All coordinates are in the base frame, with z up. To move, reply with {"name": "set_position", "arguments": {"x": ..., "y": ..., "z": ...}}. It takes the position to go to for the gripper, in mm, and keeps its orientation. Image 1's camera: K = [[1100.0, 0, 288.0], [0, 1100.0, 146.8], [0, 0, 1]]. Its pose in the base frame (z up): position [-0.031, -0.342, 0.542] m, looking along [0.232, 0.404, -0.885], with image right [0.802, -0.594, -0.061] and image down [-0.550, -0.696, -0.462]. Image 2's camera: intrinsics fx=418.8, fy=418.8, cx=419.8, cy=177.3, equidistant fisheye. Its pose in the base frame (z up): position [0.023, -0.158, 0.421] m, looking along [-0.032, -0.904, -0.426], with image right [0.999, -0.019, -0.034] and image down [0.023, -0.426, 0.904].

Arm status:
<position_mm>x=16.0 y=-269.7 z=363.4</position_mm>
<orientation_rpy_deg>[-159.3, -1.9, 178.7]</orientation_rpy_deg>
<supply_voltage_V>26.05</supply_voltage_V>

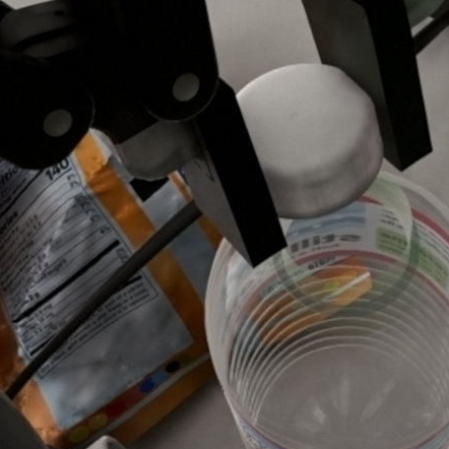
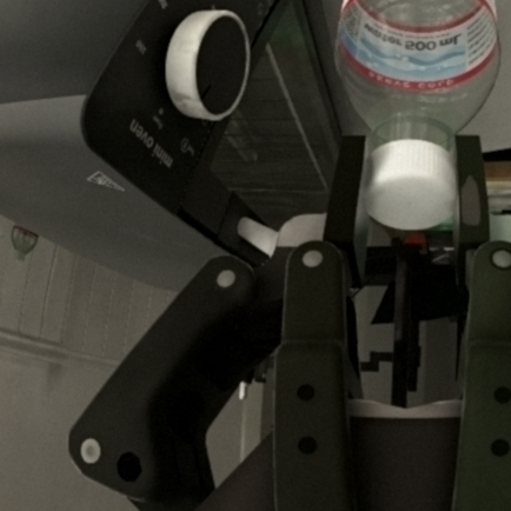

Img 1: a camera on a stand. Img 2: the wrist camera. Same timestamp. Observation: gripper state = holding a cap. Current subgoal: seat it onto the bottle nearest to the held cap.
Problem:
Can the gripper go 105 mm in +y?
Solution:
{"name": "set_position", "arguments": {"x": 16.0, "y": -164.7, "z": 363.4}}
